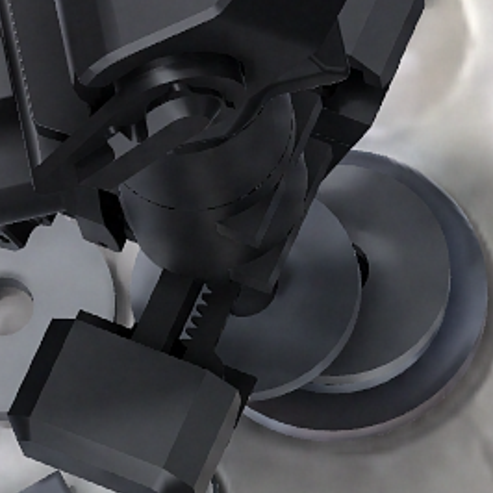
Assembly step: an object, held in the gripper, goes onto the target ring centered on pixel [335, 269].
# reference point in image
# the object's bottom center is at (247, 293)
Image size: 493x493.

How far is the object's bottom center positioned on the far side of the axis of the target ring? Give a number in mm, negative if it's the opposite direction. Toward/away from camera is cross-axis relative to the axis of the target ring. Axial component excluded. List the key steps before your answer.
Bottom at (247, 293), target ring at (335, 269)
Gap along the axis ≈ 5.2 mm
Pushed straight on, it lands at (248, 299)
Its miss has a component of 17.2 px toward the camera
Scale that way ≈ 2.86 px/mm
Offset = 17.2 / 2.86 = 6.0 mm
Answer: -6.0

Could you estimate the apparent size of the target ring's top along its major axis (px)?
228

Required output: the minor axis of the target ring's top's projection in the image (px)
211

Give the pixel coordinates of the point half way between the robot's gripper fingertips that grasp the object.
(247, 296)

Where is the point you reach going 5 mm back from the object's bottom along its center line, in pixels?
(245, 288)

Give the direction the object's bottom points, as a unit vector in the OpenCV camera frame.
[0.11, 0.35, 0.93]

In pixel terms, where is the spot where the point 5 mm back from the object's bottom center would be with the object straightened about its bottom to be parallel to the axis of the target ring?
(246, 287)

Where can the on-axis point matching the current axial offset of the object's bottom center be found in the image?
(334, 263)
